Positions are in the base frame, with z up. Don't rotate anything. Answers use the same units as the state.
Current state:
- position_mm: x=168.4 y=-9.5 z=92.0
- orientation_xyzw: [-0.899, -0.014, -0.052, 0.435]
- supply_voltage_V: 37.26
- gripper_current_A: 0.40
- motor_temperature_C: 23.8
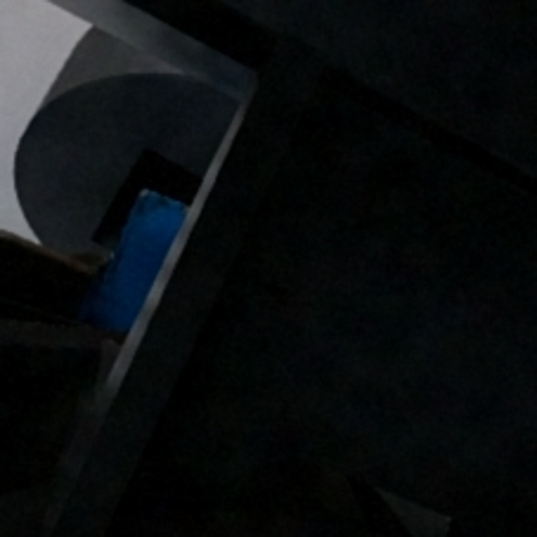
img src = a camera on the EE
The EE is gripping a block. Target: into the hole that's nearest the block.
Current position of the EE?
x=168.4 y=-9.5 z=92.0
